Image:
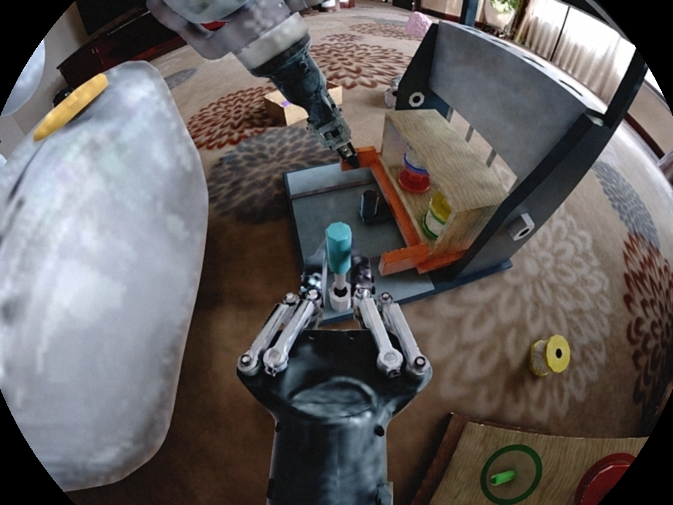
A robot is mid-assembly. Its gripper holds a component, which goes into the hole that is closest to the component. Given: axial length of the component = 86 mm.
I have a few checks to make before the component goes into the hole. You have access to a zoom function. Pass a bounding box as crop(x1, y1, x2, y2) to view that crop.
crop(300, 230, 400, 330)
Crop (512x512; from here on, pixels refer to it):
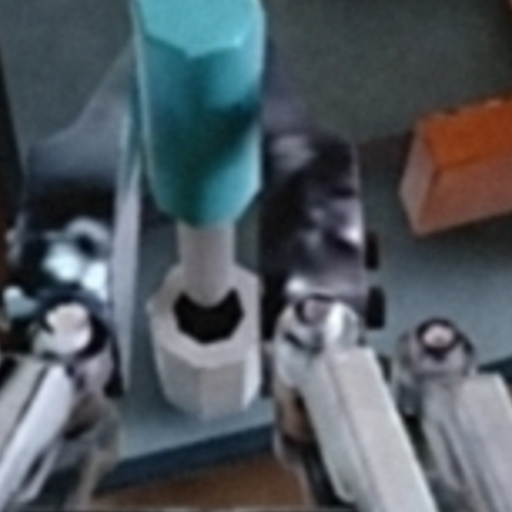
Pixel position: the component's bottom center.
x=207, y=295
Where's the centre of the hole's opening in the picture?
x=208, y=311
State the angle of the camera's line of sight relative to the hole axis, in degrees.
21°
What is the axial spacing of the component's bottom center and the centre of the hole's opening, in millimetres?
1.7 mm
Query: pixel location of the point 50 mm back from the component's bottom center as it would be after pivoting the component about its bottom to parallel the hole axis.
x=203, y=179
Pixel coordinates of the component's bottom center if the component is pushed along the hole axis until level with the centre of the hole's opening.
x=207, y=299
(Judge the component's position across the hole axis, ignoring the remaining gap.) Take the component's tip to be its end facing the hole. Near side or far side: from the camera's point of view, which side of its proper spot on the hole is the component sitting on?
Far side
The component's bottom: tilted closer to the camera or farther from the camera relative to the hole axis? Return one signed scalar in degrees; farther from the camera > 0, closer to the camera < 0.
-6
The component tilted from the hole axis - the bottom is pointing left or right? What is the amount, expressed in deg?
0°
